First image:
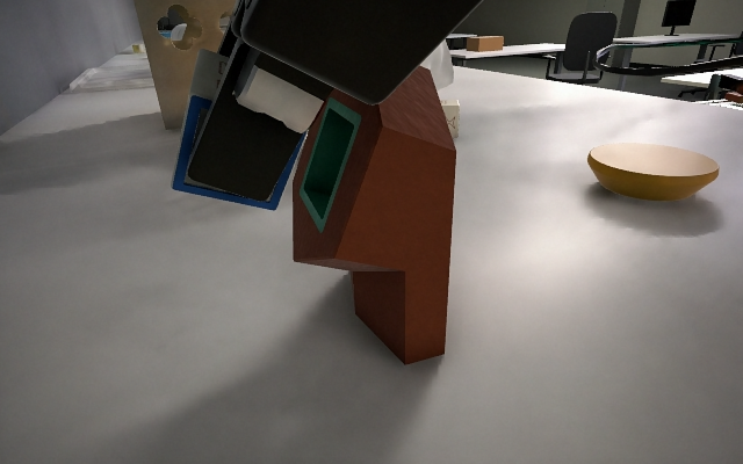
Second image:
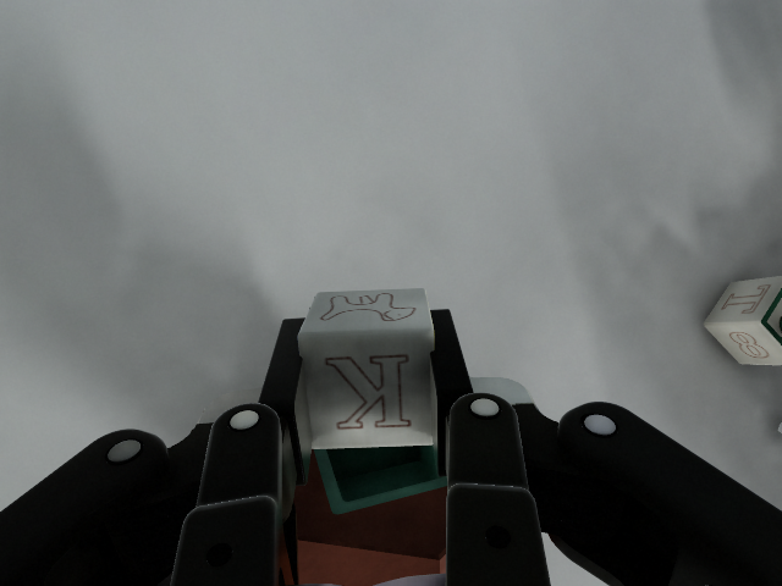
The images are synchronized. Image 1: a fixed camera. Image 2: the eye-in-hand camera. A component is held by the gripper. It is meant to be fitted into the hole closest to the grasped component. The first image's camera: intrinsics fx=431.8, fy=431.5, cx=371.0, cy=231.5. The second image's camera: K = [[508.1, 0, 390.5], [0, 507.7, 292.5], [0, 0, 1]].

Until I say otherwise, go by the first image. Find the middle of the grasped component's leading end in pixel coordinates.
[289, 145]
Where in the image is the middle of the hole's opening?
[325, 160]
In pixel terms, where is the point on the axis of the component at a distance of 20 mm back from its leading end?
[222, 127]
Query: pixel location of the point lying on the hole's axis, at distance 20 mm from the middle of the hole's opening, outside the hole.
[266, 143]
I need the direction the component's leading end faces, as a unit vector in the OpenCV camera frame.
[0.89, 0.18, 0.43]
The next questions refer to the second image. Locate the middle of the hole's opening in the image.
[385, 451]
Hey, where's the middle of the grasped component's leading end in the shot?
[374, 414]
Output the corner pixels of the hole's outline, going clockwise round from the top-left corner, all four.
[320, 433], [418, 412], [460, 472], [343, 503]
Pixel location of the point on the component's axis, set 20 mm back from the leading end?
[370, 345]
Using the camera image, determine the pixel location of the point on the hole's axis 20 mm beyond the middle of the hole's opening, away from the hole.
[382, 388]
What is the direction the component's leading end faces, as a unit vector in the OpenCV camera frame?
[0.04, 0.95, 0.32]
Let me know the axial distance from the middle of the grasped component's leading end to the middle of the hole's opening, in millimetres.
13.7
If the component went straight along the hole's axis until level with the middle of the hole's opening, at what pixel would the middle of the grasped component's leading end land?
[377, 458]
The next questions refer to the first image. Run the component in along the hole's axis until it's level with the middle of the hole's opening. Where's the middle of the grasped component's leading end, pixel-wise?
[329, 157]
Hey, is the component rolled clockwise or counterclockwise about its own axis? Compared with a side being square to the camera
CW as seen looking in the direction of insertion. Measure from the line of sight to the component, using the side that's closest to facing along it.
clockwise
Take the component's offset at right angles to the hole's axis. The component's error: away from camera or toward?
Toward the camera.
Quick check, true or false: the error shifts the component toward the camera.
True
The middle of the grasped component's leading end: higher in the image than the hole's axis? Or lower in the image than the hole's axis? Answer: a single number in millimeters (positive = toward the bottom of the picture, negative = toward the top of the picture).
-1.3
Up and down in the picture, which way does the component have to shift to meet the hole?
Down
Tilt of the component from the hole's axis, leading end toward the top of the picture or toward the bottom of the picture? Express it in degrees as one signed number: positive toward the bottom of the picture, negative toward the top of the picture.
0
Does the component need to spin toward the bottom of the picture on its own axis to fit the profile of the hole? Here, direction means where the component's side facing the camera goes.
no
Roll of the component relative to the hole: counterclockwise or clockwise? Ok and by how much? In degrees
18 degrees clockwise
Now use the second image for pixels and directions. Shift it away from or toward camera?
Away
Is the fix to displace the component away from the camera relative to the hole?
Yes
